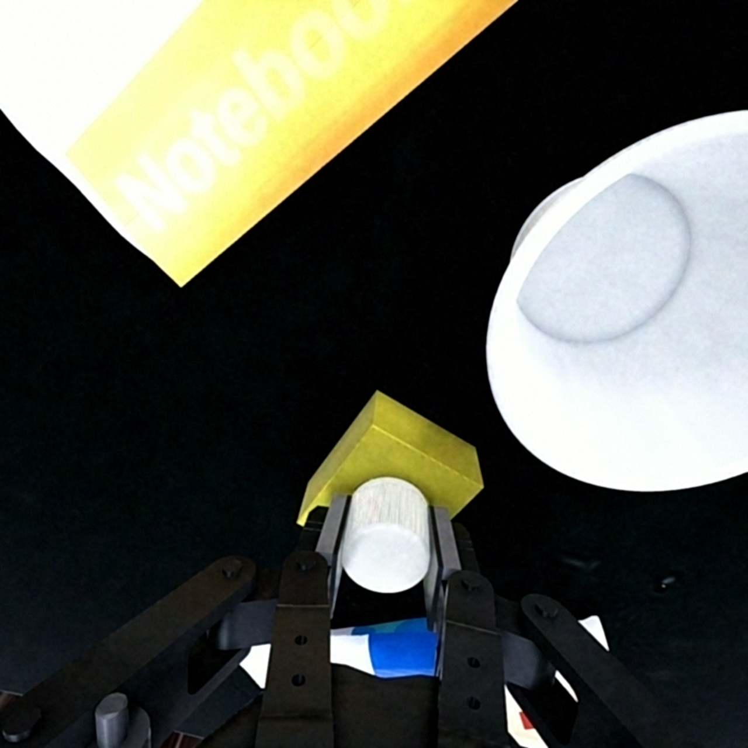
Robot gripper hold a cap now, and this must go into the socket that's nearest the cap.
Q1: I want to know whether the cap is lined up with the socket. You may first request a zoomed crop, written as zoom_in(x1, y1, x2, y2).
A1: zoom_in(260, 420, 450, 610)
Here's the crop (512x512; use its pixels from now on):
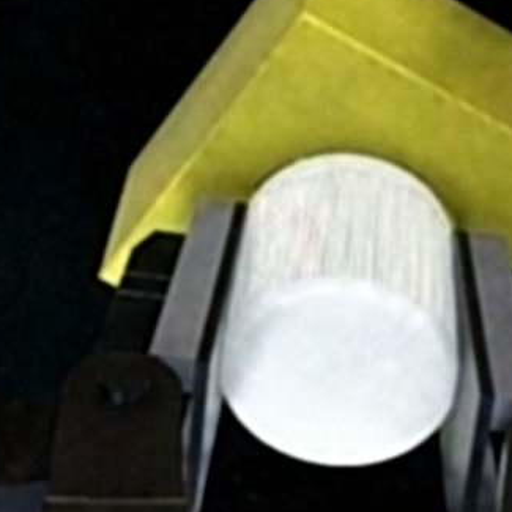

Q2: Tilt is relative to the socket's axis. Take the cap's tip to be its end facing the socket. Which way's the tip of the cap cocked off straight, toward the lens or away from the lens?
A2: Away

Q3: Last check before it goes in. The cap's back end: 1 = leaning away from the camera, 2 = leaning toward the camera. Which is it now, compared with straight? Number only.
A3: 2

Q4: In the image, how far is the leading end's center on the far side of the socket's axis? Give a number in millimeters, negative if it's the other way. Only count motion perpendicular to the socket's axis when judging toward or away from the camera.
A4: -2.1

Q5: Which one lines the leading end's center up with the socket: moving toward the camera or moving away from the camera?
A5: Away

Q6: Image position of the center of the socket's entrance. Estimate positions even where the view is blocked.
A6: [346, 239]

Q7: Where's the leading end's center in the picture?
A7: [346, 241]

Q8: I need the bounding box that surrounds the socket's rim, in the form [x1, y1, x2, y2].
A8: [236, 153, 457, 319]

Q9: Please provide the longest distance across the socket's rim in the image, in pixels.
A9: 221 px

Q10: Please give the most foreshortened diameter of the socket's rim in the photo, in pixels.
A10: 165 px

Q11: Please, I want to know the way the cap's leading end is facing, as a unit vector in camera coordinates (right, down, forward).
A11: [0.07, -0.37, 0.92]

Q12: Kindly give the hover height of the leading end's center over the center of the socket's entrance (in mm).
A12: 2.5 mm

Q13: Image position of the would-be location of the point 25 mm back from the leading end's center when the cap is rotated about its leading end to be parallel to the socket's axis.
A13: [337, 393]

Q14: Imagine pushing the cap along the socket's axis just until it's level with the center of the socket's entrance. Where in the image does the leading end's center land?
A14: [346, 228]

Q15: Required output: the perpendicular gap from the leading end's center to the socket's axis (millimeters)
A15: 2.1 mm
